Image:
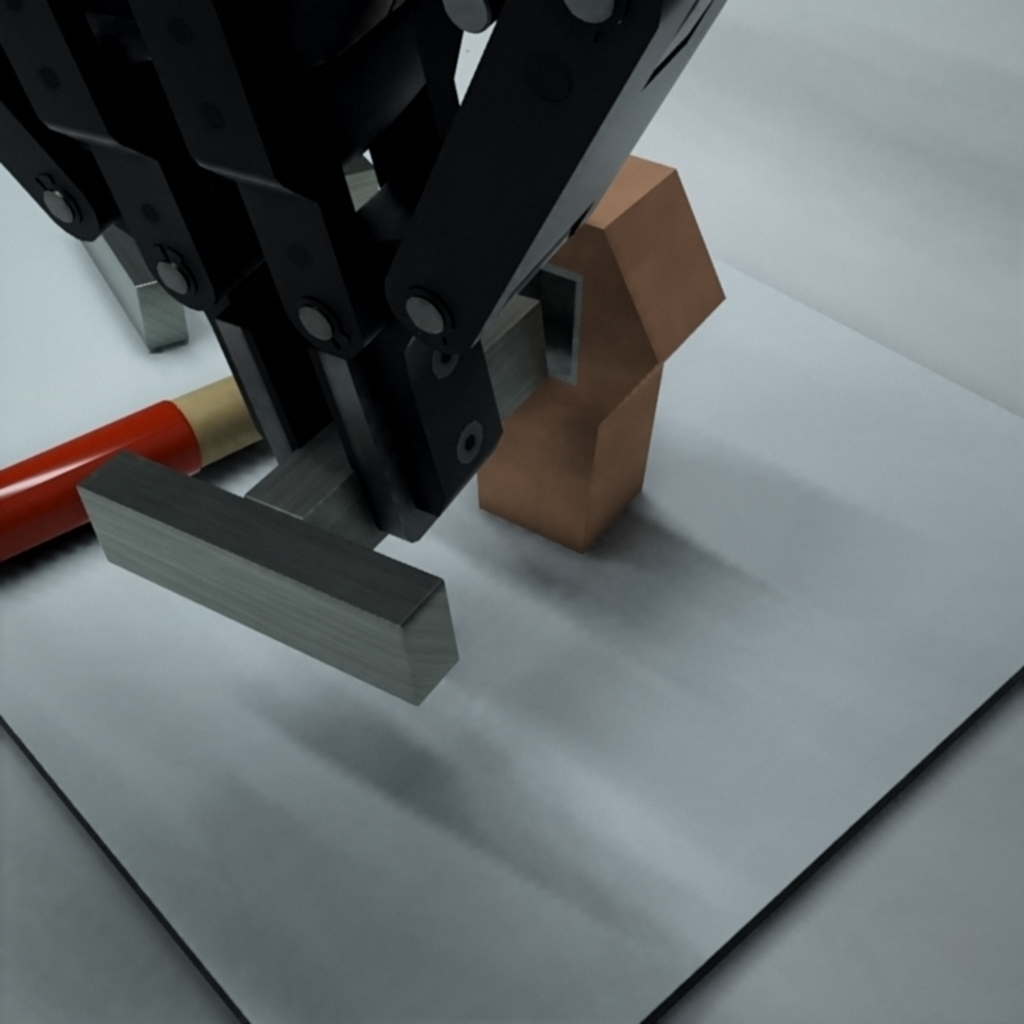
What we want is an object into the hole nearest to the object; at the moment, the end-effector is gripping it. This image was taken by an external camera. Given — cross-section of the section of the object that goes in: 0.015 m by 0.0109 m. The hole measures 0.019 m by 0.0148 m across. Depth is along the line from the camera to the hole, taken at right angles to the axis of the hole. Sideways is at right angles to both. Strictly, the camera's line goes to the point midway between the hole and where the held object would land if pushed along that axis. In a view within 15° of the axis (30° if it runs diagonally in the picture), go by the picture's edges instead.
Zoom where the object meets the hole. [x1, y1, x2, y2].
[250, 130, 670, 550]
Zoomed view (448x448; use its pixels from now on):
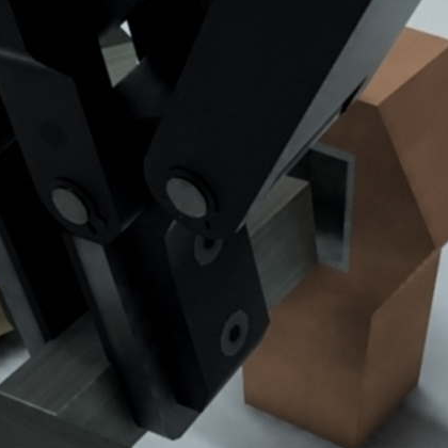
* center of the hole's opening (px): (304, 198)
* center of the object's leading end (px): (286, 214)
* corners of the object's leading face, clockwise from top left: (252, 164), (311, 180), (319, 262), (263, 245)
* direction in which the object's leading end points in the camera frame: [0.55, -0.59, 0.59]
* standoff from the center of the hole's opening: 6 mm
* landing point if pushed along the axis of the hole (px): (305, 197)
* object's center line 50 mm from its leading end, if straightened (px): (81, 388)
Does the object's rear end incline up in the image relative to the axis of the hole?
no
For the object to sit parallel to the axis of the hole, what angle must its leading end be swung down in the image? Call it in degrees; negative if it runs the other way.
2
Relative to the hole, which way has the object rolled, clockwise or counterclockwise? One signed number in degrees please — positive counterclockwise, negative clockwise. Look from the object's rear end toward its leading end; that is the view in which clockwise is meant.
6
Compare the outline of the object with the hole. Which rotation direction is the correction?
Clockwise
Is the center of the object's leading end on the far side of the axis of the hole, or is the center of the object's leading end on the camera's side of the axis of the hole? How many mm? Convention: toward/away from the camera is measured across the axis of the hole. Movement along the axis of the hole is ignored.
0 mm
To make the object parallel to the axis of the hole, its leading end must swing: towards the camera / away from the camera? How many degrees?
away, 3 deg
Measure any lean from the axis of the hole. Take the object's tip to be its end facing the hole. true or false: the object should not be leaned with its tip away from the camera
false
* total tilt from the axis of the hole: 3 deg
